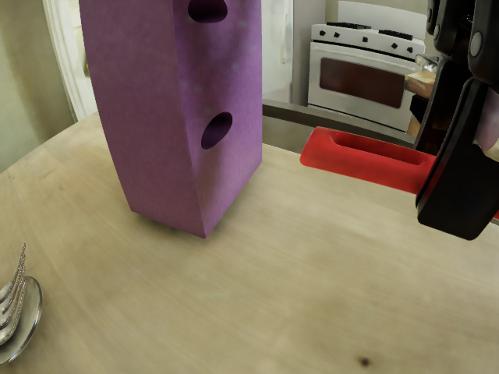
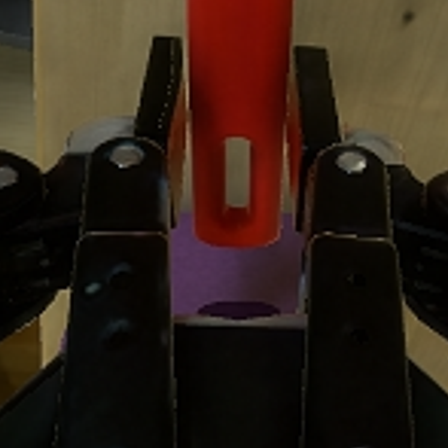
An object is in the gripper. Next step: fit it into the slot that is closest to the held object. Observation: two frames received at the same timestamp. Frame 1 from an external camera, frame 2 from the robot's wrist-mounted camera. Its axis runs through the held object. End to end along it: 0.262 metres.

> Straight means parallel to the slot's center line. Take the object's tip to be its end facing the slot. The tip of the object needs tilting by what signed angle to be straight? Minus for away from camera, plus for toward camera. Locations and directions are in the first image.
+2.9°

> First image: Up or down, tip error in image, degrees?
Up 1.7°
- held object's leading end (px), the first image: (306, 142)
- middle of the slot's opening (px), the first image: (218, 128)
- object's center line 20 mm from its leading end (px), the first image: (368, 157)
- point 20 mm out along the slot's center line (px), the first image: (270, 136)
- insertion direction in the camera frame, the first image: [-0.92, -0.22, 0.33]
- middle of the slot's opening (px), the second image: (238, 316)
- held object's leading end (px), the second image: (236, 239)
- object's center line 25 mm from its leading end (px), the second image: (238, 166)
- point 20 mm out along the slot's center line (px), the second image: (235, 269)
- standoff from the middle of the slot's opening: 32.3 mm
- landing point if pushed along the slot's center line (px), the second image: (240, 317)
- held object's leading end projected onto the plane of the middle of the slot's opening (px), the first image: (216, 128)

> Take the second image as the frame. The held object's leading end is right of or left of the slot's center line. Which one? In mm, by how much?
right, 0.7 mm

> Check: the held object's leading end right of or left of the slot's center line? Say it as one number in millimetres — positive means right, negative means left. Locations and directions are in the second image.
0.7

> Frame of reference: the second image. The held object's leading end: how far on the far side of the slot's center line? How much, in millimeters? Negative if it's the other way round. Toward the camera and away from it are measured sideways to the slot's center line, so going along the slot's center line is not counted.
-0.5
